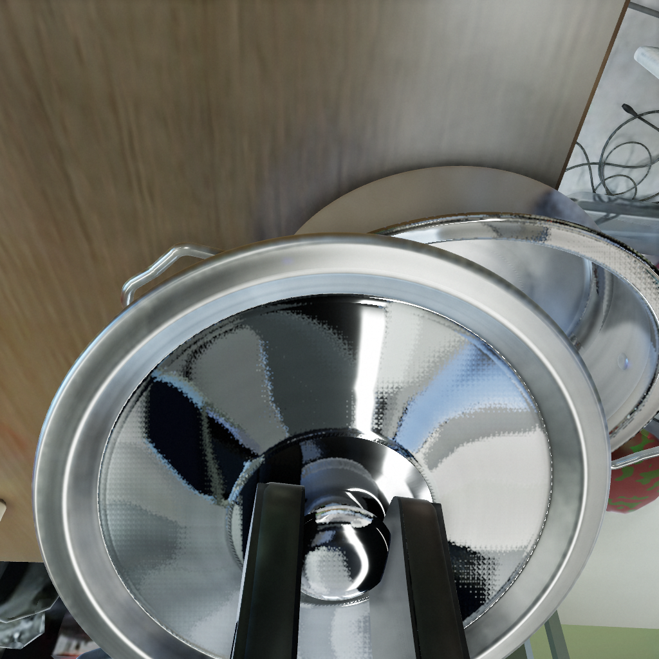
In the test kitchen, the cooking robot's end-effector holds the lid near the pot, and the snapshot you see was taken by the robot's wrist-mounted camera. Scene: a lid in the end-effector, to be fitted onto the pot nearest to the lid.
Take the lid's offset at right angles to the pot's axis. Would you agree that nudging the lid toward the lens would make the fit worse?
Yes

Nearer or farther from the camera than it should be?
nearer

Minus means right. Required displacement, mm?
-24.3 mm

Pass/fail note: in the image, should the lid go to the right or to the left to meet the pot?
To the right

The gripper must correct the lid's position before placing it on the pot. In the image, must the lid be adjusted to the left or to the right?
To the right

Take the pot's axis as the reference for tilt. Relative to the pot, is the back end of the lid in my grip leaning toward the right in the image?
Yes

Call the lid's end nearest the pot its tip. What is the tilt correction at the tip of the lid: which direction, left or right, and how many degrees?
Right, 8.8°

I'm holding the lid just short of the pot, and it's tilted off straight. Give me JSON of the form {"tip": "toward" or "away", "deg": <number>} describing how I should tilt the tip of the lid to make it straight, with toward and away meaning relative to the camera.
{"tip": "toward", "deg": 25.2}

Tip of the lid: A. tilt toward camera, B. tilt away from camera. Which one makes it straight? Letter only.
A

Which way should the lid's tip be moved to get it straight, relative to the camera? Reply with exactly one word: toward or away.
toward
